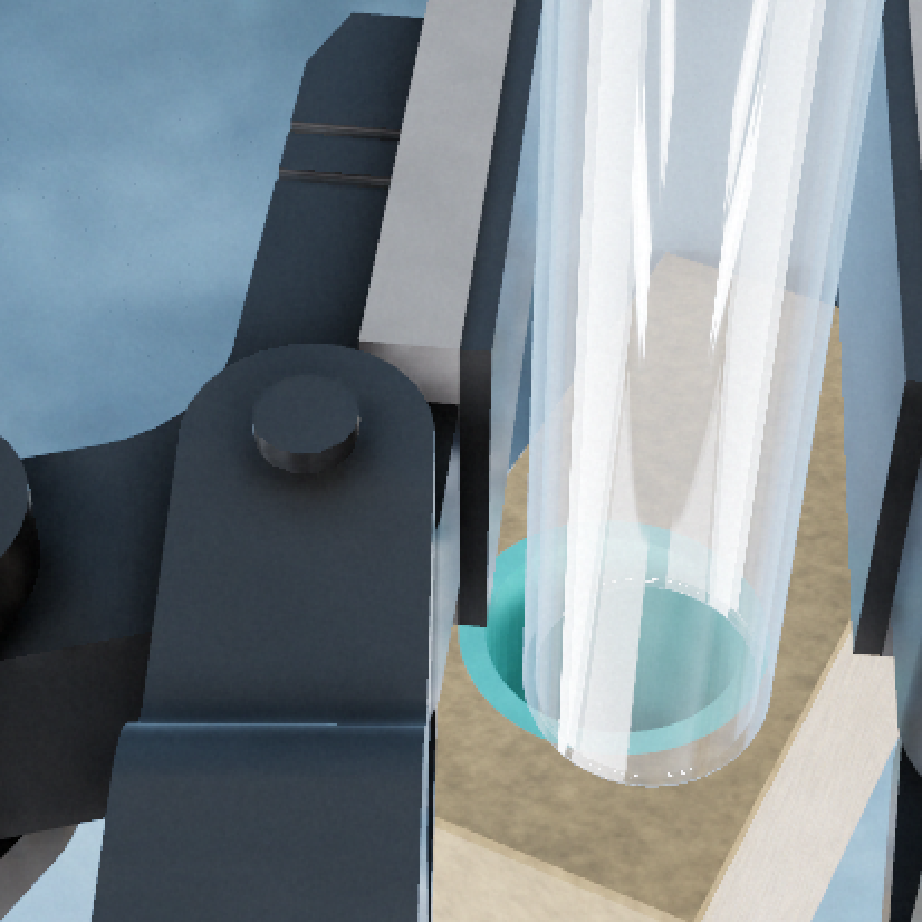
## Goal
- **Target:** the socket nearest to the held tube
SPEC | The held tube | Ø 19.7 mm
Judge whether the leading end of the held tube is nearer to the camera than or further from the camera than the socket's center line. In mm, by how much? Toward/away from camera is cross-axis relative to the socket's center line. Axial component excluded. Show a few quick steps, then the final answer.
Leading end at (646, 680), socket at (614, 631)
Gap along the axis ≈ 1.6 mm
Pushed straight in, it lands at (645, 694)
Its miss has a component of 59.5 px nearer to the camera
Scale that way ≈ 9.33 px/mm
Offset = 59.5 / 9.33 = 6.4 mm
Final answer: 6.4 mm nearer
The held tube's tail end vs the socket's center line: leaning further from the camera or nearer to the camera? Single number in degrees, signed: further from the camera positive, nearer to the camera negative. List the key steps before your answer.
If it were straight, the held tube would be seen about 41° from end-on
It's seen about 34° from end-on
Its tail end leans 41 - 34 = 7° nearer to the camera, so its leading end points further from the camera
Final answer: -7
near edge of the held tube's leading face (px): (639, 788)
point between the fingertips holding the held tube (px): (698, 138)
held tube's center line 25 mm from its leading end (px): (665, 485)
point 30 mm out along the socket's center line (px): (632, 357)
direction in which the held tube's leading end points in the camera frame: [-0.01, 0.69, 0.72]
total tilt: 7°
